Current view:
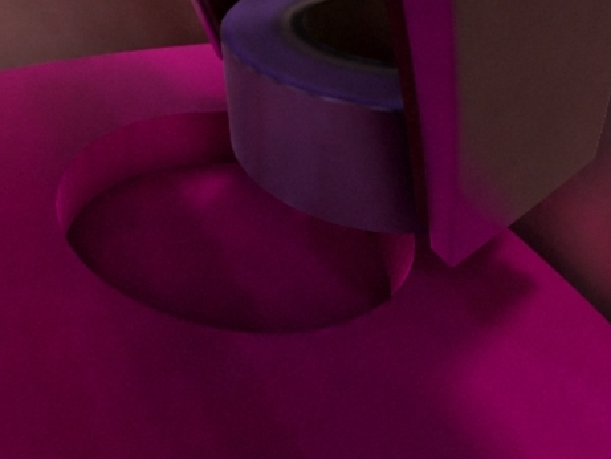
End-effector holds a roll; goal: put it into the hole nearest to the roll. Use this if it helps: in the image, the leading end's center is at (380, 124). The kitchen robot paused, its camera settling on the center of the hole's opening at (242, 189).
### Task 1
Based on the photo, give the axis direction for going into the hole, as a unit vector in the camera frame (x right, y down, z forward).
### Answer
[-0.08, 0.72, 0.69]
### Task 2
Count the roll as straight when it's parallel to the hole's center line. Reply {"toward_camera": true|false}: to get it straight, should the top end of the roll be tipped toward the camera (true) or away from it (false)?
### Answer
{"toward_camera": false}
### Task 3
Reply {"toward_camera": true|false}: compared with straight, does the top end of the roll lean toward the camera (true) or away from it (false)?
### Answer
{"toward_camera": true}
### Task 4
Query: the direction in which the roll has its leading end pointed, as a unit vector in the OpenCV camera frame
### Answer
[0.13, 0.65, 0.75]
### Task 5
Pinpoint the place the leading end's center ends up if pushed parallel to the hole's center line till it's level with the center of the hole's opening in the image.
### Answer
(367, 167)
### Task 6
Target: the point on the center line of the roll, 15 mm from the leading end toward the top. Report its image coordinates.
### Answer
(388, 32)
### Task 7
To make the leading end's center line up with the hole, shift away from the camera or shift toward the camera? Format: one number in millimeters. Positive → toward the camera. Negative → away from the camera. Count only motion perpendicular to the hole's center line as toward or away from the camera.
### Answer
+15.0
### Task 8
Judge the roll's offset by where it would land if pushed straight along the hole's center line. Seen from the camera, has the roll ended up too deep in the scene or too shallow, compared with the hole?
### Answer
Too deep
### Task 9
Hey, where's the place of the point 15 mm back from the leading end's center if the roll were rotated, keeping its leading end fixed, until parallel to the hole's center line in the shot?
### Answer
(406, 31)
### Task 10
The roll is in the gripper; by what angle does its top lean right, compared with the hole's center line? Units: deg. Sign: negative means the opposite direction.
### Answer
-10
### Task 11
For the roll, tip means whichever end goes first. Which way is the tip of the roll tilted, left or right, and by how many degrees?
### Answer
Right, 10 degrees
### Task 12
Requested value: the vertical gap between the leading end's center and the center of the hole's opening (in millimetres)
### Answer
7.6 mm
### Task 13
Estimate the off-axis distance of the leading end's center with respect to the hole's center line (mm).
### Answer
22.5 mm
